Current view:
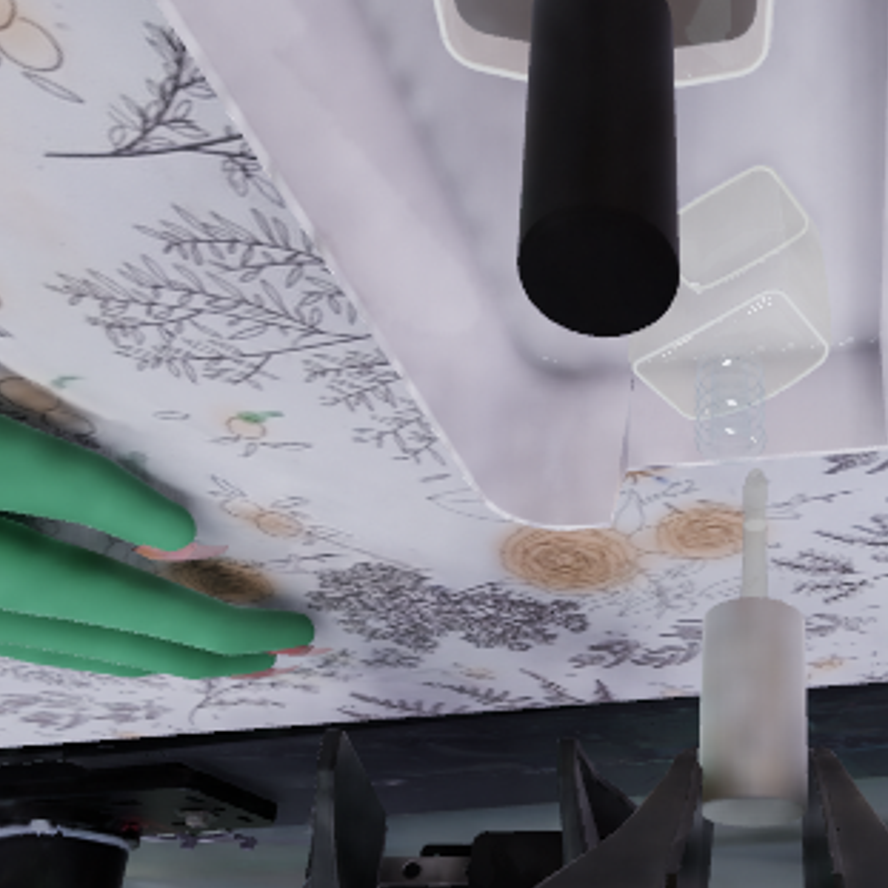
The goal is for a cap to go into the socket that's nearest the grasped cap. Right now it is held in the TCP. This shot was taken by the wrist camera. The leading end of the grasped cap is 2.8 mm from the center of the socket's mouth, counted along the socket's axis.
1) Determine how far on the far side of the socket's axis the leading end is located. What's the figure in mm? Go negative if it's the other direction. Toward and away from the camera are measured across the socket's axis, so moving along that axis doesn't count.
3.1

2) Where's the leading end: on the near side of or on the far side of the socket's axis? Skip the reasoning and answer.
far side

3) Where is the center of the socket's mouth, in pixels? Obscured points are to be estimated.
(730, 446)

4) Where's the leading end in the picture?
(755, 472)

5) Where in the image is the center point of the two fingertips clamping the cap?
(752, 736)

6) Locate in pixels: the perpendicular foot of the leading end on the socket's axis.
(731, 460)

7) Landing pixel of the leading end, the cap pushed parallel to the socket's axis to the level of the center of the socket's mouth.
(754, 457)
